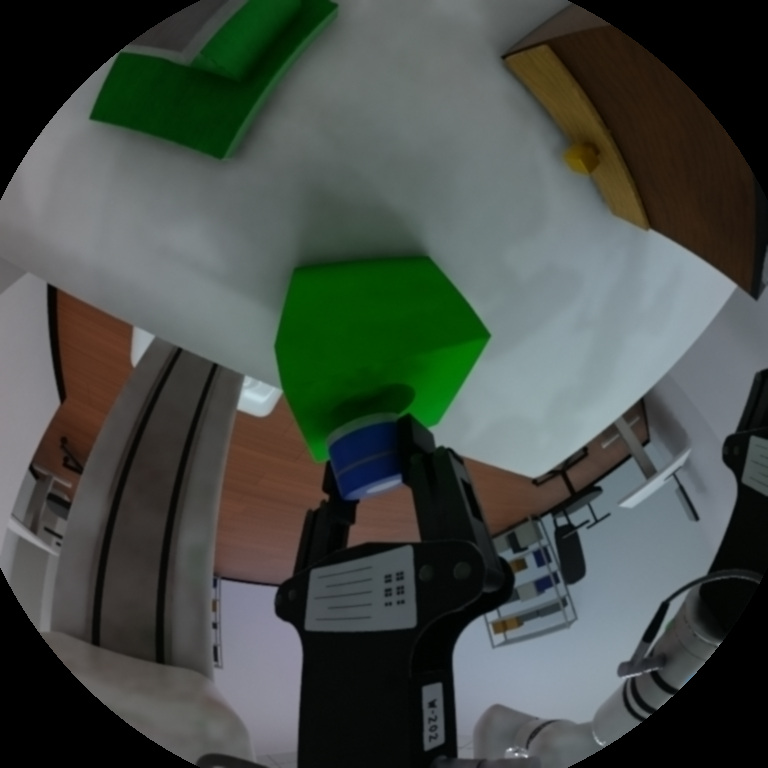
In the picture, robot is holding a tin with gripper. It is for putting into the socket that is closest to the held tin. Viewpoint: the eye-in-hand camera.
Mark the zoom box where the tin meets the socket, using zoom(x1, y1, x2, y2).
zoom(240, 330, 440, 530)
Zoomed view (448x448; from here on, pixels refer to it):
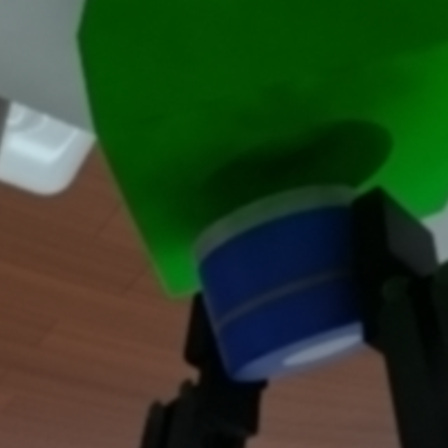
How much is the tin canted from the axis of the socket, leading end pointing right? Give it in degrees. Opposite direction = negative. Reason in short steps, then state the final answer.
Leading end at [279, 229]
20 mm back along its center line: [310, 318]
If it were straight, that would be at [311, 317]
The difference has a component of 1.5 px left
At about 5.05 px/mm, that's 1.5 / 5.05 = 0.3 mm
Its back end leans asin(0.3 / 20) = 1° that way, so its leading end points right
Final answer: 1
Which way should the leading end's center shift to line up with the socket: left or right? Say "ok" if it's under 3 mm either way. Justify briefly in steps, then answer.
Leading end at [279, 229], socket at [295, 179]
Gap along the axis ≈ 7.6 mm
Pushed straight in, it lands at [267, 197]
Its miss has a component of 32.5 px left
Scale that way ≈ 4.76 px/mm
Offset = 32.5 / 4.76 = 6.8 mm
Final answer: Right
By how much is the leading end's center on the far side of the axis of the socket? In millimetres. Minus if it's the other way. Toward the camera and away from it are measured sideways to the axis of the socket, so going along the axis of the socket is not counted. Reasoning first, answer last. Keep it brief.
Leading end at [279, 229], socket at [295, 179]
Gap along the axis ≈ 7.6 mm
Pushed straight in, it lands at [267, 197]
Its miss has a component of 6.9 px to the far side
Scale that way ≈ 1.83 px/mm
Offset = 6.9 / 1.83 = 3.8 mm
Final answer: 3.8
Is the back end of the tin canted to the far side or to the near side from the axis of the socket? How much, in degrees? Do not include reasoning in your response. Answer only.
Near side, 1°
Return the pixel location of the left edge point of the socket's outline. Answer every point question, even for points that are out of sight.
[197, 215]
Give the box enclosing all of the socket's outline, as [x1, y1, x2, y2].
[194, 119, 392, 227]
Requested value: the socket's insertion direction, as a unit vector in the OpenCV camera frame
[-0.34, -0.82, 0.45]
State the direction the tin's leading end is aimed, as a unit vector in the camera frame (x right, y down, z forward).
[-0.33, -0.82, 0.46]
